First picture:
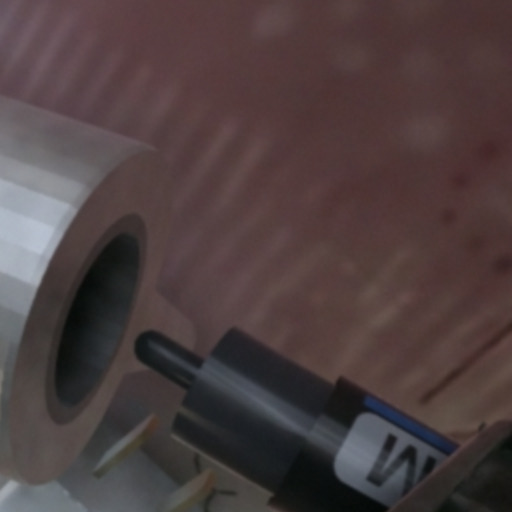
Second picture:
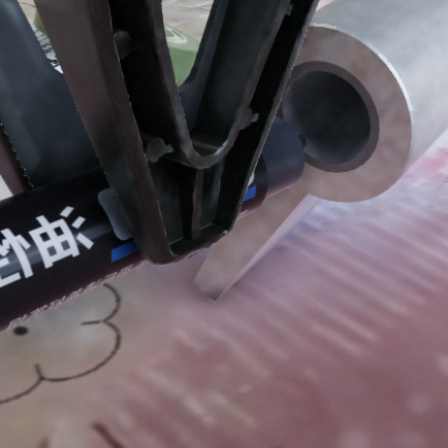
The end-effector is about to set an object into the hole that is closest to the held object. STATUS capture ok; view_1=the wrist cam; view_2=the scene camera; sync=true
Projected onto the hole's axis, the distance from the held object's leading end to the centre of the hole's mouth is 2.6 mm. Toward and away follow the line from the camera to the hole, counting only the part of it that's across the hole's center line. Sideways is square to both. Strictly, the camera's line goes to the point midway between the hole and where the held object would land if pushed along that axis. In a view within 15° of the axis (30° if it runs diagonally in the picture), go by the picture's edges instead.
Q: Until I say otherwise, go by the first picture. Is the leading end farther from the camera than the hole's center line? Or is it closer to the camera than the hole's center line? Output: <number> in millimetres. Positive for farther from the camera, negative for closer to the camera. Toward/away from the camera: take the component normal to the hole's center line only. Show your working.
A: The first picture: leading end at x=136, y=338, hole at x=99, y=320
The second picture: leading end at x=303, y=140, hole at x=325, y=118
Let g be the gap along the axis, d the offset away from the first picture's camera, and s the offset downward in the first picture
s ≈ 0.3 mm
In the first picture it looks 3.8 mm out along the axis: 0.95 g + 0.31 d = 3.8
In the second picture it looks 5.1 mm out along the axis: 0.58 g + 0.8 d + 0.16 s = 5.1
Solving: g = 2.5 mm, d = 4.5 mm
=> 4.5
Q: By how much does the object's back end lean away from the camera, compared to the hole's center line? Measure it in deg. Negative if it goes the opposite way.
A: -1
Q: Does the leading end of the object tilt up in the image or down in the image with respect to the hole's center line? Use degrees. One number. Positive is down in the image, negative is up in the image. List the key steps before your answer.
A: Leading end at x=136, y=338
20 mm back along its center line: x=321, y=449
If it were straight, that would be at x=337, y=414
The difference has a component of 38.2 px down in the image
At about 10.92 px/mm, that's 38.2 / 10.92 = 3.5 mm
Its back end leans asin(3.5 / 20) = 10° that way, so its leading end points up in the image
=> -10
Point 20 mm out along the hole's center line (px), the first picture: x=312, y=402
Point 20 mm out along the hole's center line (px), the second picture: x=262, y=168
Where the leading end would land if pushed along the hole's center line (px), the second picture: x=310, y=134
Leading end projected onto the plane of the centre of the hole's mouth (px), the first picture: x=111, y=328
